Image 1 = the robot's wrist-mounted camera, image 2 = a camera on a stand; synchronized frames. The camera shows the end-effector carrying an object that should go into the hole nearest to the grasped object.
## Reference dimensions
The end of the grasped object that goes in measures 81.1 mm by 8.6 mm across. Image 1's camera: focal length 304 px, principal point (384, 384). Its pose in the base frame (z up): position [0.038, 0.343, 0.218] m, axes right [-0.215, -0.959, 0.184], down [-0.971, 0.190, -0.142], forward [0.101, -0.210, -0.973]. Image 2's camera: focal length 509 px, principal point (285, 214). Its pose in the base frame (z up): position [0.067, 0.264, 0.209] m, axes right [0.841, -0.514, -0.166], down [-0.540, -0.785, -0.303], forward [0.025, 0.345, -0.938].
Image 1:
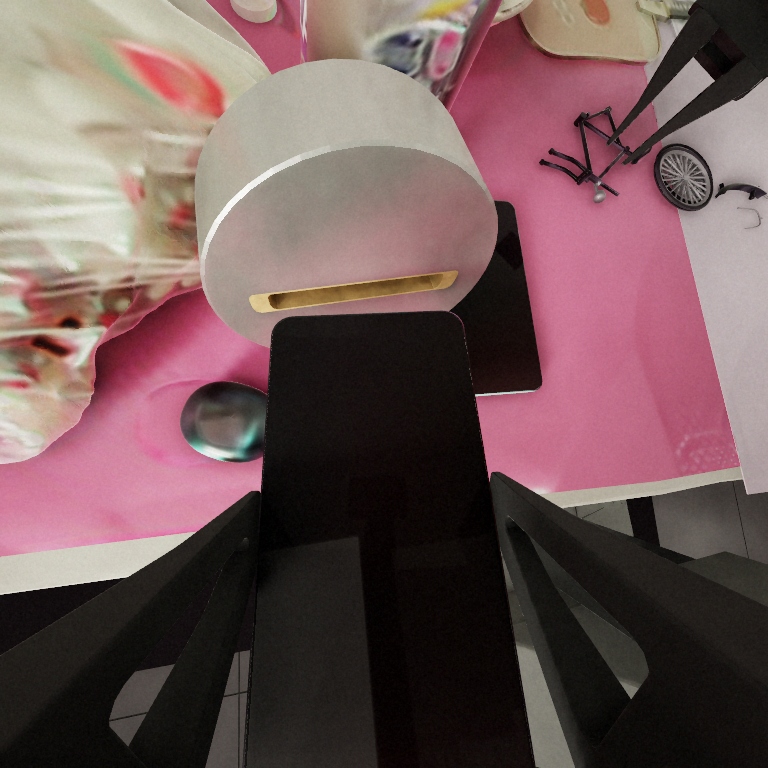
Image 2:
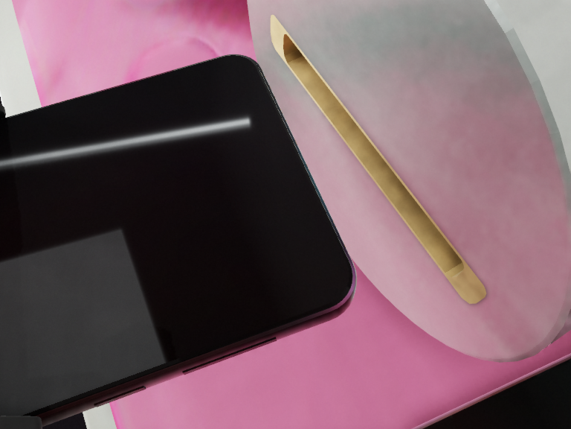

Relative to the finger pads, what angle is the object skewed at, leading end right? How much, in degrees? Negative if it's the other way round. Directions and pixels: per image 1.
-1
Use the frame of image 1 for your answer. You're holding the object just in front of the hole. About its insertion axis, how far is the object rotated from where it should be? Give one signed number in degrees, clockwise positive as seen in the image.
-7°
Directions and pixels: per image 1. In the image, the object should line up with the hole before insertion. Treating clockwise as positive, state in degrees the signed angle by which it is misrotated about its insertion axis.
-7°
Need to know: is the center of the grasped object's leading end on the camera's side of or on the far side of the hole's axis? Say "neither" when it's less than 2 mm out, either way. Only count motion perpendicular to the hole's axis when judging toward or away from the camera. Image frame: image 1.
camera's side
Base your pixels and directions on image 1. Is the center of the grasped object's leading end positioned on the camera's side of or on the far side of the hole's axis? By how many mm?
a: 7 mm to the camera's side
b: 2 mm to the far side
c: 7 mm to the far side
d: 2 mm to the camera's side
a
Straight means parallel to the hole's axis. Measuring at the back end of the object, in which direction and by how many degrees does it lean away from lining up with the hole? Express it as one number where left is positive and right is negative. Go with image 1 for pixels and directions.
+11°
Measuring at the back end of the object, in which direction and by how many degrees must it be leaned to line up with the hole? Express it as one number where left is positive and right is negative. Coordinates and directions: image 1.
-11°
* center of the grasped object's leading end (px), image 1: (368, 316)
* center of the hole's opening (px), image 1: (360, 291)
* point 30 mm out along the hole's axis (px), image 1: (375, 346)
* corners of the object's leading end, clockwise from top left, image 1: (281, 314), (453, 308), (449, 318), (287, 323)
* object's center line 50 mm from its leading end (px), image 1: (374, 430)
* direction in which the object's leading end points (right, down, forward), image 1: [-0.06, -0.95, 0.32]
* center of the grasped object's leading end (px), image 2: (303, 161)
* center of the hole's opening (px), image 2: (362, 147)
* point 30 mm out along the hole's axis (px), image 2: (266, 197)
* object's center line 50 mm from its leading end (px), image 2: (108, 223)
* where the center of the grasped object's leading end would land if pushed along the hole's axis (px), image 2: (363, 130)
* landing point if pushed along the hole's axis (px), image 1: (359, 281)
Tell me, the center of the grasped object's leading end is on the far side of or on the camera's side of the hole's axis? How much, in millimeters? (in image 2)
camera's side, 6 mm
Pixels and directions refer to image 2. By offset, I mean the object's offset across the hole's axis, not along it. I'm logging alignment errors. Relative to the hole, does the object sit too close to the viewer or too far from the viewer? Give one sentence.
It sits too close to the viewer.
